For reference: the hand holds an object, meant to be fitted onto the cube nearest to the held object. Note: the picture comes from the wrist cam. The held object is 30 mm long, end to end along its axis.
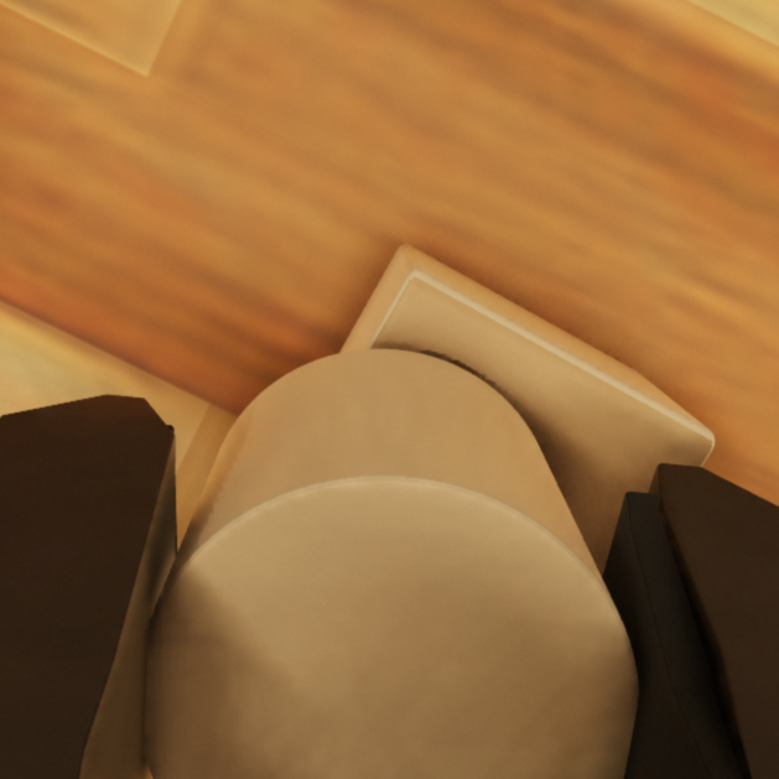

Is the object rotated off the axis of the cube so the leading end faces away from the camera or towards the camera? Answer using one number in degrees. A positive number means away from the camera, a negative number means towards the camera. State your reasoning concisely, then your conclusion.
Leading end at [378, 514]
20 mm back along its center line: [381, 630]
If it were straight, that would be at [381, 614]
The difference has a component of 16.7 px away from the camera
At about 14.25 px/mm, that's 16.7 / 14.25 = 1.2 mm
Its rear end leans asin(1.2 / 20) = 3° that way, so its leading end points towards the camera
Final answer: -3

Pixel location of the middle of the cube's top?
[478, 500]

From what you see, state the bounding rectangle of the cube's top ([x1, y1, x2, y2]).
[244, 265, 725, 719]

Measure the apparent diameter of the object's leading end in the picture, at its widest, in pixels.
344 px

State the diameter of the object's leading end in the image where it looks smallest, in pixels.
319 px

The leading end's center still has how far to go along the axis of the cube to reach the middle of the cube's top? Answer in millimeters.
2.3 mm

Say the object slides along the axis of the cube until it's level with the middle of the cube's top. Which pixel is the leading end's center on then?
[378, 505]
